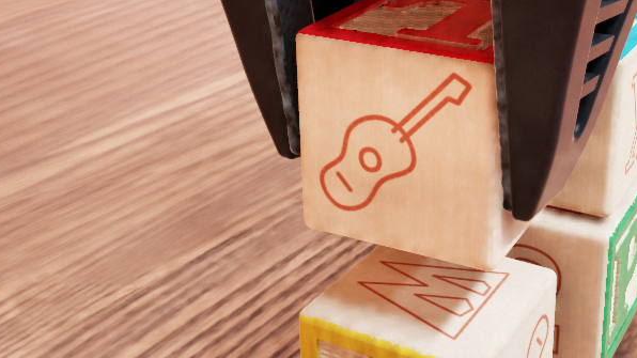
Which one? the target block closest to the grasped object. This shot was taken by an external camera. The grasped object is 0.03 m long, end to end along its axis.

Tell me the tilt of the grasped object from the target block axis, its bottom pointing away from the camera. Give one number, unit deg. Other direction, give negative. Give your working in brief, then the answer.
Bottom at [439, 205]
20 mm back along its center line: [440, 81]
If it were straight, that would be at [441, 80]
The difference has a component of 0.7 px towards the camera
At about 2.36 px/mm, that's 0.7 / 2.36 = 0.3 mm
Its back end leans asin(0.3 / 20) = 1° that way, so its bottom points away from the camera
=> 1

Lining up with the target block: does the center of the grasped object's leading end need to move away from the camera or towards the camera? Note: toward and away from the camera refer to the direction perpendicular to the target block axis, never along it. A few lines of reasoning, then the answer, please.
Bottom at [439, 205], target block at [432, 287]
Gap along the axis ≈ 13.2 mm
Pushed straight on, it lands at [438, 283]
Its miss has a component of 4.6 px away from the camera
Scale that way ≈ 3.51 px/mm
Offset = 4.6 / 3.51 = 1.3 mm
=> Towards

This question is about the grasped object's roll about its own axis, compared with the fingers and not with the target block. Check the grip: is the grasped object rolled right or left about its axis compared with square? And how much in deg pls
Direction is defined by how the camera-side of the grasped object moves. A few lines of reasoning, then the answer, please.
Across its bottom, its midline runs from [353, 186] to [533, 226]
Square in the fingers, that would run from [355, 184] to [531, 228]
So it's rolled about 2° right
=> Right, 2 degrees

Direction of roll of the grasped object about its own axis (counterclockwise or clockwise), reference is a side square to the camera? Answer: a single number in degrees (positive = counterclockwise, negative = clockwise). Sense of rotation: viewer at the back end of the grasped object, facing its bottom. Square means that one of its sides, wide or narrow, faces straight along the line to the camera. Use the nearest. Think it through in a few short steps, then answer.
Across its bottom, its midline runs from [353, 186] to [533, 226]
Square to the camera, that would run from [340, 205] to [539, 205]
So it's rolled about 25° clockwise
=> -25

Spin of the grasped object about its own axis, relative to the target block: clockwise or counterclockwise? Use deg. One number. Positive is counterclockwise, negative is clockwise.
3

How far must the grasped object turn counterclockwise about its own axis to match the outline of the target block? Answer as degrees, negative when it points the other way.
-3

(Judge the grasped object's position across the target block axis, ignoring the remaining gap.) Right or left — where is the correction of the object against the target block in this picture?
Left
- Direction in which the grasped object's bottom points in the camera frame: [-0.01, 0.95, 0.32]
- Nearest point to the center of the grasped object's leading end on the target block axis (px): [433, 209]
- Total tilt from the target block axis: 1 degree
